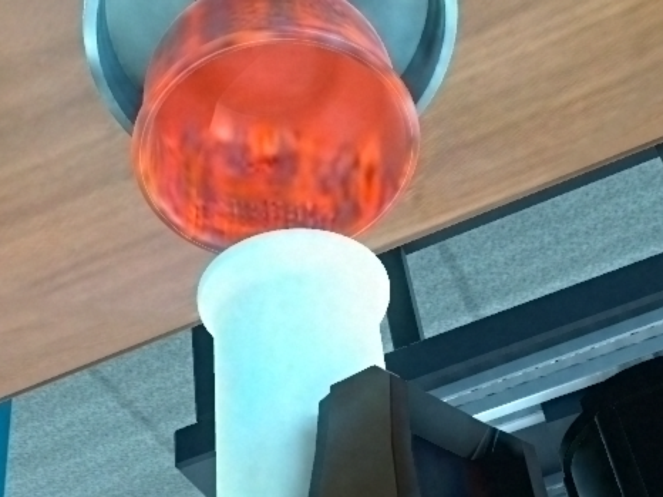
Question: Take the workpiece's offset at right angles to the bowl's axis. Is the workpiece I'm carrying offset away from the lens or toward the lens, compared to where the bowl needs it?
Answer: It's offset away from the lens.
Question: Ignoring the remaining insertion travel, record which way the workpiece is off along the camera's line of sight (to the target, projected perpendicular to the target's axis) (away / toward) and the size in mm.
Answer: Away, 5.3 mm
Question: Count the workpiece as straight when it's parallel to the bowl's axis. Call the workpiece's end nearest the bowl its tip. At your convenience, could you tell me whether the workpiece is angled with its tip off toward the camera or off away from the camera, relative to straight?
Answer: Toward
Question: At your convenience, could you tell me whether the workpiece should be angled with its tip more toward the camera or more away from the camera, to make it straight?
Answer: Away
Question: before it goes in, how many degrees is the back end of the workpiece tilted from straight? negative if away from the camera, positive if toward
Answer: -4°
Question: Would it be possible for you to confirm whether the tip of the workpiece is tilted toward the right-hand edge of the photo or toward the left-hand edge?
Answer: It is tilted toward the right-hand edge.
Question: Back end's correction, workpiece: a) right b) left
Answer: a
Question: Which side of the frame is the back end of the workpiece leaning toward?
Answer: Left
